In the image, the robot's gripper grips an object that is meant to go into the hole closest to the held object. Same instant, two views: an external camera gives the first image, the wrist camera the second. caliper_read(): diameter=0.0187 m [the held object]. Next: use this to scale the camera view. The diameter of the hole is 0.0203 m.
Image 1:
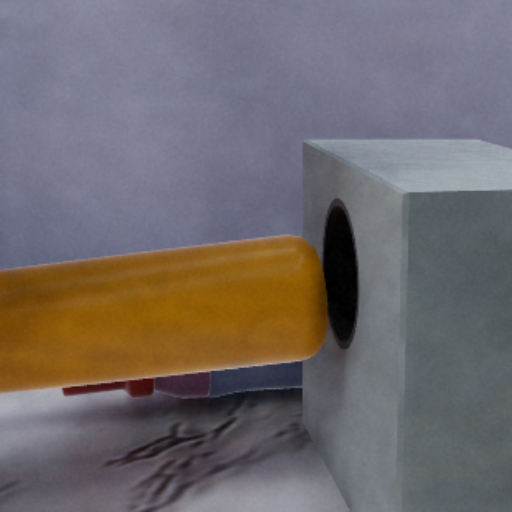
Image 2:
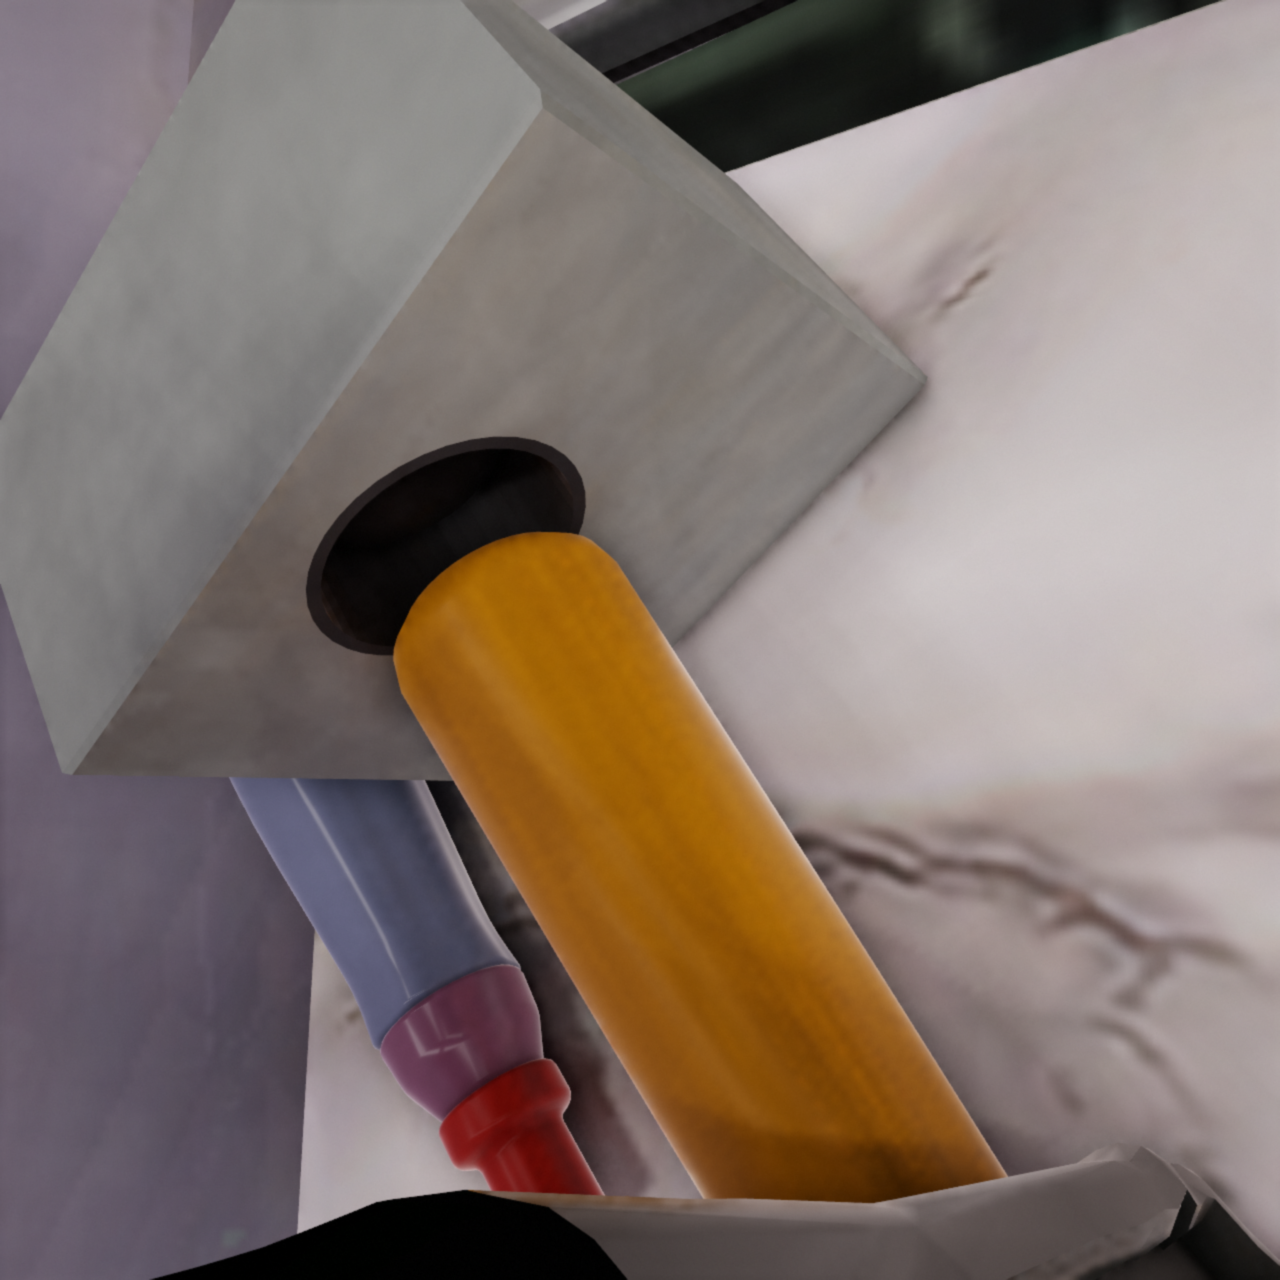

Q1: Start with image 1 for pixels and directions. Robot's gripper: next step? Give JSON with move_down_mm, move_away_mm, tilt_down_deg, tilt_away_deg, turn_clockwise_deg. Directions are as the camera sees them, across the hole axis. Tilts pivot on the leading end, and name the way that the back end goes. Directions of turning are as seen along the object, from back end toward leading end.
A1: {"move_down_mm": -2.9, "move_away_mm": -1.9, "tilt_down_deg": -3, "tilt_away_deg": -2, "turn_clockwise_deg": 0}
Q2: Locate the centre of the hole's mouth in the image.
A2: (339, 273)
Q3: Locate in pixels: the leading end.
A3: (320, 294)
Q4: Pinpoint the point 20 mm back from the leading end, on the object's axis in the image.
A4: (178, 311)
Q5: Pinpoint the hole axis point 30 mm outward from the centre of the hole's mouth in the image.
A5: (120, 286)
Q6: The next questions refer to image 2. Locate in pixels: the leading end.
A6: (490, 595)
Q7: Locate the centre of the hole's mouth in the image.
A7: (453, 554)
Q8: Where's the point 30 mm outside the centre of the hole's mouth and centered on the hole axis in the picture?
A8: (653, 889)
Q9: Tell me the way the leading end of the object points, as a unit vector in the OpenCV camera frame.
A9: [-0.51, -0.75, 0.41]
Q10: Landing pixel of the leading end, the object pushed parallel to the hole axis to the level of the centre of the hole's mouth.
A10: (476, 571)
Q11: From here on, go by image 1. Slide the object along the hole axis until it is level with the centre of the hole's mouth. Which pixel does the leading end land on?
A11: (337, 293)
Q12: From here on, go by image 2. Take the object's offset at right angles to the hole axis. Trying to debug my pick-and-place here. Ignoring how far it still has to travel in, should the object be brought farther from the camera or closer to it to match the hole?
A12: Closer
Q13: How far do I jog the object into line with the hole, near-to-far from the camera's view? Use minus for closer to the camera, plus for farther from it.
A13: -3 mm
